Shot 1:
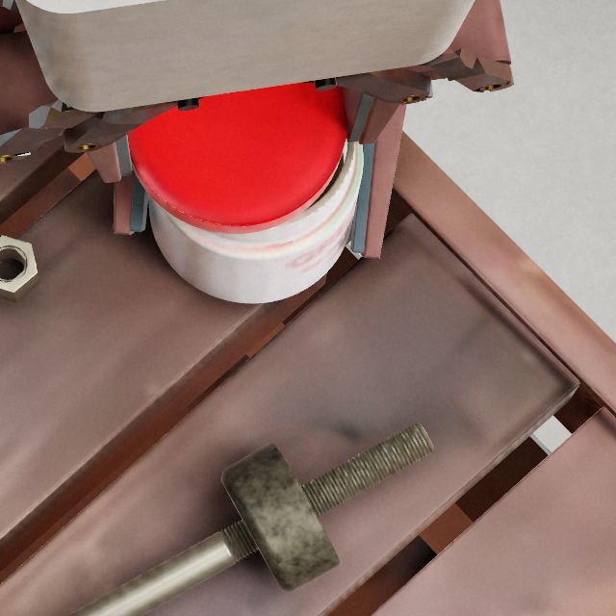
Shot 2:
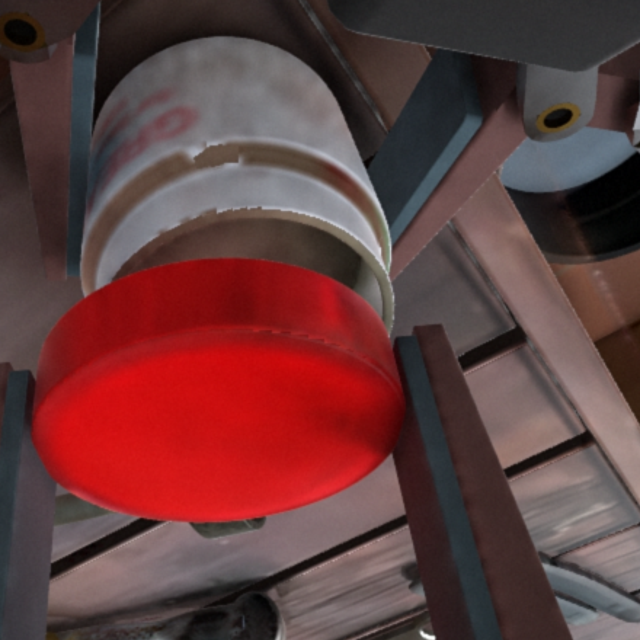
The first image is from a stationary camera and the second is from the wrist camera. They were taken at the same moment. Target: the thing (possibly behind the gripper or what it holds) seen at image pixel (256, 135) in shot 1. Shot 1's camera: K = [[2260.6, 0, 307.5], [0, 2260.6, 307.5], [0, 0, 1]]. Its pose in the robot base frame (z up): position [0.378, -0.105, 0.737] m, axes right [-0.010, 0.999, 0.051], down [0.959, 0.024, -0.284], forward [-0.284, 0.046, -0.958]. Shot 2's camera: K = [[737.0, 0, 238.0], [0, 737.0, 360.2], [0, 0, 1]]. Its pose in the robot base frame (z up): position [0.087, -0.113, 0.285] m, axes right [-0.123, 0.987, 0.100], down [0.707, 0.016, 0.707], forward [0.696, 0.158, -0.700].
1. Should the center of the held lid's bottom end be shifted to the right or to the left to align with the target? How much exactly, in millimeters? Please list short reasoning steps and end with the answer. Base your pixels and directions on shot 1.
Leading end at x=234, y=125, target at x=256, y=135
Gap along the axis ≈ 9.2 mm
Pushed straight on, it lands at x=234, y=138
Its miss has a component of 22.4 px to the left
Scale that way ≈ 3.91 px/mm
Offset = 22.4 / 3.91 = 5.7 mm
So: right, 5.7 mm
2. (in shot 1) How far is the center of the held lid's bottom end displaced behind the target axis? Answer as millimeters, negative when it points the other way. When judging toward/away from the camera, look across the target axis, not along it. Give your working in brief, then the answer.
Shot 1: leading end at x=234, y=125, target at x=256, y=135
Shot 2: leading end at x=216, y=378, target at x=247, y=335
Let g be the gap along the axis, d the offset away from shot 1's camera, and s the offset to the right in shot 1
s ≈ -5.7 mm
In shot 1 it looks 2.0 mm out along the axis: 0.36 g + 0.93 d + 0.01 s = 2.0
In shot 2 it looks 6.0 mm out along the axis: 0.69 g - 0.69 d + 0.21 s = 6.0
Solving: g = 9.1 mm, d = -1.3 mm
So: -1.3
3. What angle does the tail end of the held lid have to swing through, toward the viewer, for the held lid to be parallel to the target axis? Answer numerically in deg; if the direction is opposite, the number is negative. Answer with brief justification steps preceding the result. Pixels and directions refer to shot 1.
Leading end at x=234, y=125
10 mm back along its center line: x=235, y=116
If it were straight, that would be at x=235, y=110
The difference has a component of 5.6 px toward the viewer
At about 3.77 px/mm, that's 5.6 / 3.77 = 1.5 mm
Its tail end leans asin(1.5 / 10) = 9° that way, so its leading end points away from the viewer
So: -9
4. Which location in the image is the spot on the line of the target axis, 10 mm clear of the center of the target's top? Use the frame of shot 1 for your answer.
x=257, y=121
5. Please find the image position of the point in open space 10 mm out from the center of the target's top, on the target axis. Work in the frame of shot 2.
x=253, y=378
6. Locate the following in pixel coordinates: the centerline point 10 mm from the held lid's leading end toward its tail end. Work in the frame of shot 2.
x=220, y=431
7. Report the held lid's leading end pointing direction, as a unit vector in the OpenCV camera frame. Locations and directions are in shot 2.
[-0.08, -0.80, 0.59]
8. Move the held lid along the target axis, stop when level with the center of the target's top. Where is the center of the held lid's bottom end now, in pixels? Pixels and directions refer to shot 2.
x=212, y=339
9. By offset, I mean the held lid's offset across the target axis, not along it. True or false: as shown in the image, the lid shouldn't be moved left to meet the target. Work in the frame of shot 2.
True
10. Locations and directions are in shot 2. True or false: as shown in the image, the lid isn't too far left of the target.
False
